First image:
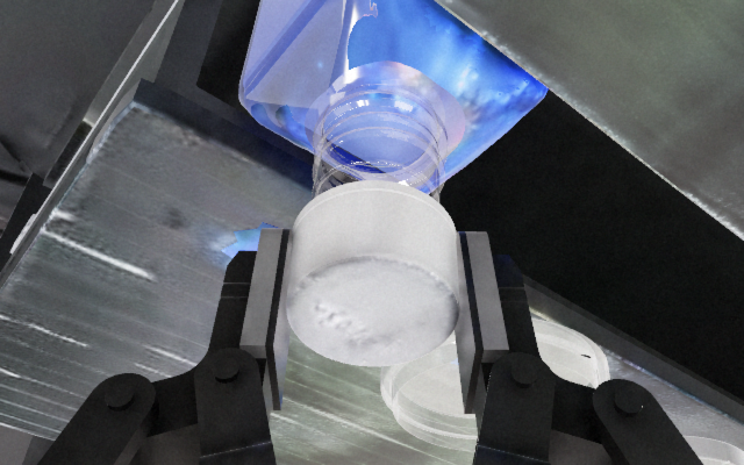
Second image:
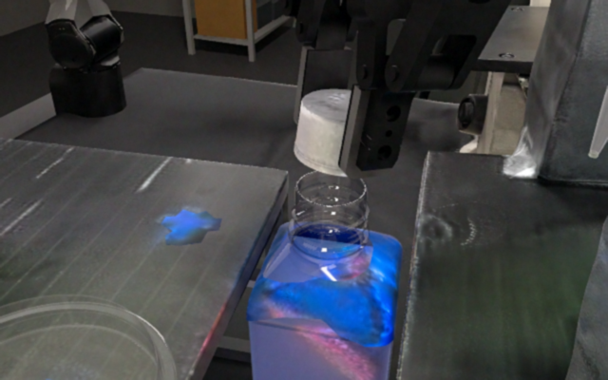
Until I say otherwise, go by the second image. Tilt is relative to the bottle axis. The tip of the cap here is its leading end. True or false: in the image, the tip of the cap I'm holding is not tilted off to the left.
False

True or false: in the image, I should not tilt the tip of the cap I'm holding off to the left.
True

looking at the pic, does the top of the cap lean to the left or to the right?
right

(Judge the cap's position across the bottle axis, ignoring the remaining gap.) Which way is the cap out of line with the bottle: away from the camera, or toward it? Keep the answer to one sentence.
It is out of line away from the camera.

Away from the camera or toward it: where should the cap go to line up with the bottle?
Toward it

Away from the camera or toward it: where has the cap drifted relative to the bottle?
Away from it

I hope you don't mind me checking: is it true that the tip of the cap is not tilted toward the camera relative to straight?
No

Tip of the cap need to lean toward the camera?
No

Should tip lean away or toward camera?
away

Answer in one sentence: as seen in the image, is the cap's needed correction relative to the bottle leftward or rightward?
Its needed correction is leftward.
